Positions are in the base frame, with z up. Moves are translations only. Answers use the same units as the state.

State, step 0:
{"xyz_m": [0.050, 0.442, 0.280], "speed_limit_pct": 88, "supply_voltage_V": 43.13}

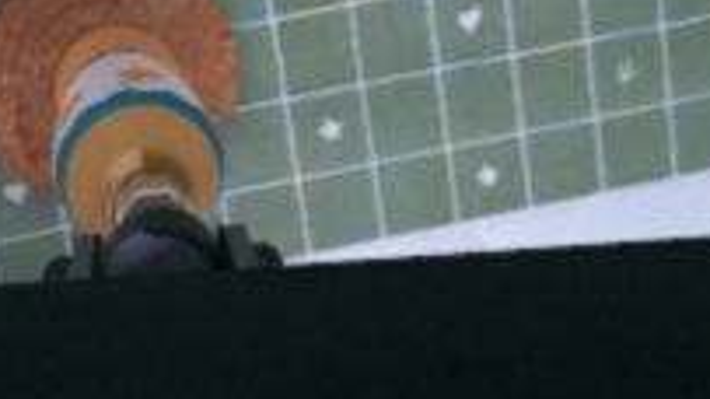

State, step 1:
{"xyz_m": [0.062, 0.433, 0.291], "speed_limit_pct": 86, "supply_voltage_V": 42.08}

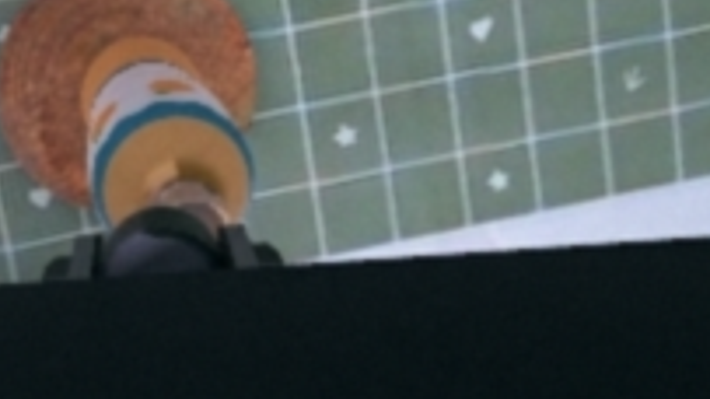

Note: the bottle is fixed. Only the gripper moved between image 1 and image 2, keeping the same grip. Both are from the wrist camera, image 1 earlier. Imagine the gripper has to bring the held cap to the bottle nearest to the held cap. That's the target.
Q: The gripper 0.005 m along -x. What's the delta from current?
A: [-0.005, 0.000, 0.000]
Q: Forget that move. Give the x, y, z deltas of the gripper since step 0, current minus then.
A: [0.012, -0.009, 0.011]
